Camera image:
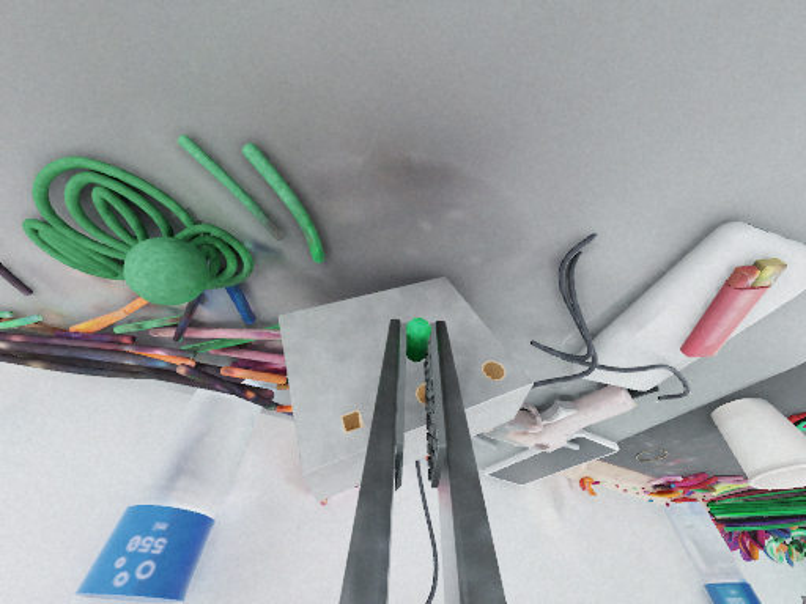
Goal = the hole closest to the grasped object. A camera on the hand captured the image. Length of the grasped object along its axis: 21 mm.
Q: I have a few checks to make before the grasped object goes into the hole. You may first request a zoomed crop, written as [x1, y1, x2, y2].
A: [330, 280, 490, 440]
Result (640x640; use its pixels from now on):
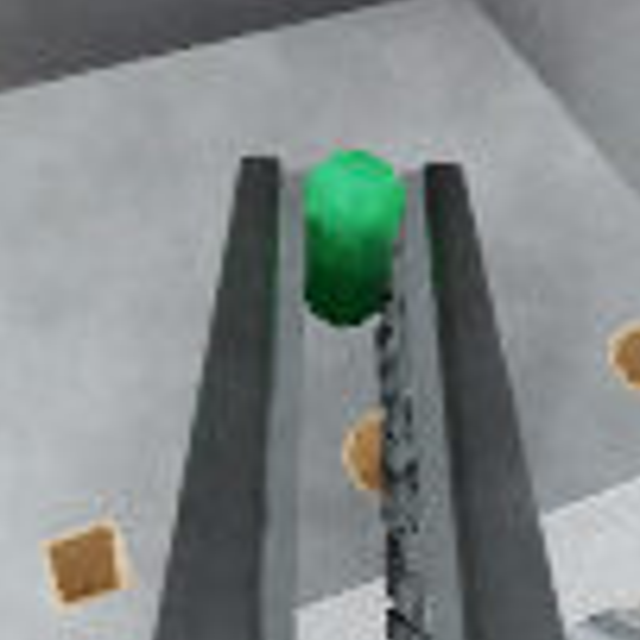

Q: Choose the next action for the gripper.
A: Tilt the grasped object's rear end 5° away from the camera, pivoting on its leading end. Move the grasped object 8 mm right. Then push it straight in.

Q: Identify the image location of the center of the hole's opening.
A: (394, 454)

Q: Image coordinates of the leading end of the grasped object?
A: (342, 301)

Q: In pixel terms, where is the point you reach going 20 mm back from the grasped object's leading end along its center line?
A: (355, 181)

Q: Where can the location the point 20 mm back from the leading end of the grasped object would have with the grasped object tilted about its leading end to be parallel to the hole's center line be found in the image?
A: (355, 167)

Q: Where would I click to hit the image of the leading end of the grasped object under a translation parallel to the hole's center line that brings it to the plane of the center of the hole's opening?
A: (328, 447)

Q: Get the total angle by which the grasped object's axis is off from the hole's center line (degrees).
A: 5°
